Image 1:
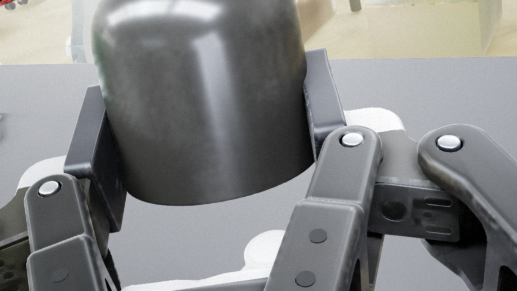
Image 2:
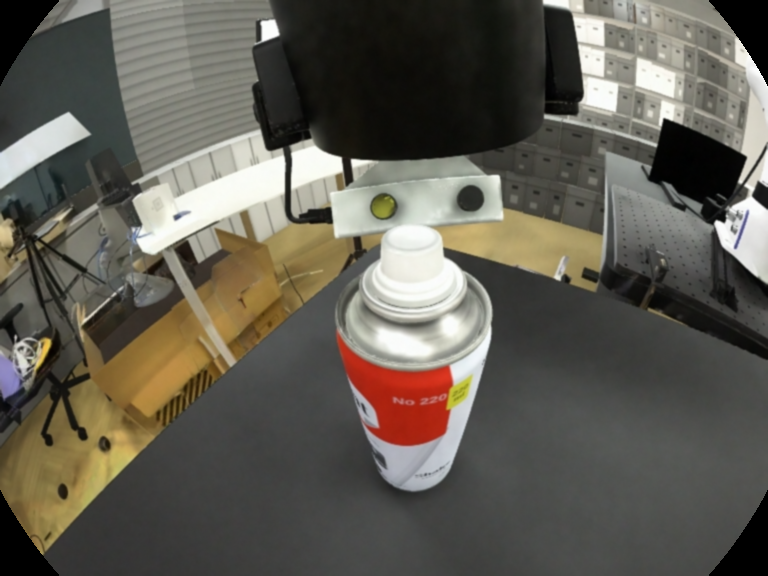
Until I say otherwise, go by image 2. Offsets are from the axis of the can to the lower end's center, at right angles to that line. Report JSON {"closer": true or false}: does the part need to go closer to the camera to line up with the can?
{"closer": true}

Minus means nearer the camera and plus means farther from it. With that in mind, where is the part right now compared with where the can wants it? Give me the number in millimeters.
+1.0 mm

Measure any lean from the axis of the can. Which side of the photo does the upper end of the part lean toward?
The left.

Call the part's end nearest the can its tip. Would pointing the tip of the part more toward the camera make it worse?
No

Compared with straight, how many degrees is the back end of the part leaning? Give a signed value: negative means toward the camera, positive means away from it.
-13°

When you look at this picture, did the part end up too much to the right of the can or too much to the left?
right

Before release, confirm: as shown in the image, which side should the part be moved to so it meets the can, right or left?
Left
